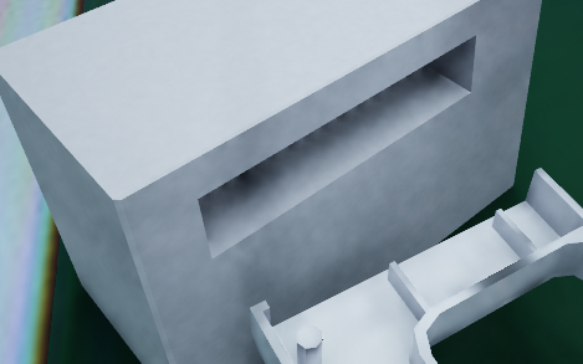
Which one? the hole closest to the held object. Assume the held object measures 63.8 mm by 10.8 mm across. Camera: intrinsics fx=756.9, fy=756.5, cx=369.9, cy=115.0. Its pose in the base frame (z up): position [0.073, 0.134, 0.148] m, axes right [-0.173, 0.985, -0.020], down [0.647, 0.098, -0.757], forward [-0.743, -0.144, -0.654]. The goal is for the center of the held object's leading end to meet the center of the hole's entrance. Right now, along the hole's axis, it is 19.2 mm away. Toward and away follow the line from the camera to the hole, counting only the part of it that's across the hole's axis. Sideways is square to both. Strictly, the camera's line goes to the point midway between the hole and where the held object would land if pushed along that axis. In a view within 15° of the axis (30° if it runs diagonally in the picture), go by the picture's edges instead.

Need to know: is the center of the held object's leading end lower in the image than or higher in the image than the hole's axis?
lower
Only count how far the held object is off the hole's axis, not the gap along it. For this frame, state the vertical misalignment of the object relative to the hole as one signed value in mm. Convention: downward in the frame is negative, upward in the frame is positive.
-11 mm
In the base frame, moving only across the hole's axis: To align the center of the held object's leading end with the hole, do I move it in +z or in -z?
+z
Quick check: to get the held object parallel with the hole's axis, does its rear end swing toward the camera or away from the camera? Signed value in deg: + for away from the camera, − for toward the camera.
1
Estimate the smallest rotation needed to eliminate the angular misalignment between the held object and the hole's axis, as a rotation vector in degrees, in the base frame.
[4, -3, 10]
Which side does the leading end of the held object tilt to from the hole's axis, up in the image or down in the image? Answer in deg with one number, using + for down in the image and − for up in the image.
-12
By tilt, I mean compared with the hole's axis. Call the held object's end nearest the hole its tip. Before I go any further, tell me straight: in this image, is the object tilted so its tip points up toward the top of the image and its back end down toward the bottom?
Yes
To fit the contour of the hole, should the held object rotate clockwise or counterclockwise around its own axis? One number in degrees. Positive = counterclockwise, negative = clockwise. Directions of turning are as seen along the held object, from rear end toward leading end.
1
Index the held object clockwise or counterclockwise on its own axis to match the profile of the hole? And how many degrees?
counterclockwise, 1°
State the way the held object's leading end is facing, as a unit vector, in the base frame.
[-0.74, -0.67, 0.09]
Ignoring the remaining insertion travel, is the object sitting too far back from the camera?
Yes.
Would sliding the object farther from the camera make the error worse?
Yes
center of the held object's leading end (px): x=406, y=248
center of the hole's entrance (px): x=355, y=137
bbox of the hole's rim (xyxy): [197, 35, 476, 259]
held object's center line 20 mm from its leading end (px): x=471, y=332
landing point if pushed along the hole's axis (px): x=339, y=194
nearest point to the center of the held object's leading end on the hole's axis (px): x=426, y=190
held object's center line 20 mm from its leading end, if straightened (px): x=488, y=315
